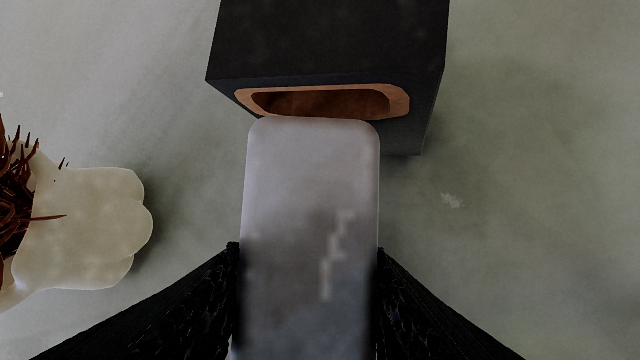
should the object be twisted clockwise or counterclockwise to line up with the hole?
counterclockwise
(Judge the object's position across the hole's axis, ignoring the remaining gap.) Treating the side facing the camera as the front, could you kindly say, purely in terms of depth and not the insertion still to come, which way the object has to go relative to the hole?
Toward the front
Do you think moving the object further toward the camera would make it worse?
No
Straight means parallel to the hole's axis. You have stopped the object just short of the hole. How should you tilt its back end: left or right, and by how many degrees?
Left, 5°
